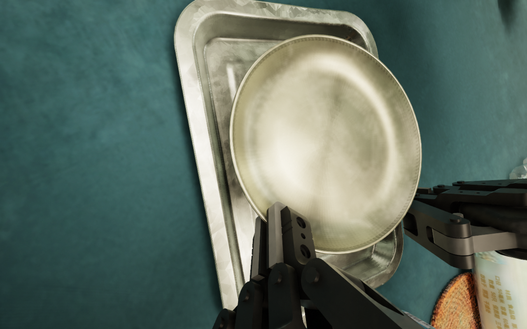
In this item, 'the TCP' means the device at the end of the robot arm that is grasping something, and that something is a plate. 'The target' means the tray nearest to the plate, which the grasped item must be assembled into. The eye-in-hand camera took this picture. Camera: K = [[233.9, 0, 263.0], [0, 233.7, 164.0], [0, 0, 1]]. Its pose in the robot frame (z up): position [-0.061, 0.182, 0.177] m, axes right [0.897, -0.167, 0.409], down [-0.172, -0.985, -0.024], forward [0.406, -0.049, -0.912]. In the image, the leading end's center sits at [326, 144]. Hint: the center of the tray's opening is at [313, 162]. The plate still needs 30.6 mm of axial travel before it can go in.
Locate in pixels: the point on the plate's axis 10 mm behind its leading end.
[334, 141]

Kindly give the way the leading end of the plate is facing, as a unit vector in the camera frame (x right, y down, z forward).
[-0.30, 0.11, 0.95]

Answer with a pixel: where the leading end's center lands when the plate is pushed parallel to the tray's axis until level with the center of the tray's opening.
[301, 148]

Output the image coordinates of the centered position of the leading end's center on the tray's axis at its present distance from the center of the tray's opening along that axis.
[339, 160]

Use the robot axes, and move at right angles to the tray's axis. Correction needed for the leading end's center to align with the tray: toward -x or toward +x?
+x

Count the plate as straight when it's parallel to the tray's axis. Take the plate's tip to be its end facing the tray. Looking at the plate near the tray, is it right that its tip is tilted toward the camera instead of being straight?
No

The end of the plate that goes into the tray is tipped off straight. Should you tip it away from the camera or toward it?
toward

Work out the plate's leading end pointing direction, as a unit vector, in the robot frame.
[0.10, -0.10, -0.99]

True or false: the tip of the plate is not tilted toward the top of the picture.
True

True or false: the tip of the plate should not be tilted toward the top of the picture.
False

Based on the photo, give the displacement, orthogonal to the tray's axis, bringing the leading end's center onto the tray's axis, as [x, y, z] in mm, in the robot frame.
[9.4, -13.0, 0.0]

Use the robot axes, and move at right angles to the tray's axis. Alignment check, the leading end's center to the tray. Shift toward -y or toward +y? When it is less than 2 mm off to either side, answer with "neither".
-y

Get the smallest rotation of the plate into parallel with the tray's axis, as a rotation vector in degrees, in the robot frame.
[6, 6, 0]

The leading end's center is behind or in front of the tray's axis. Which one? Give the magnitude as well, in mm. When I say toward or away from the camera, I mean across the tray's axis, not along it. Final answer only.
10.3 mm in front
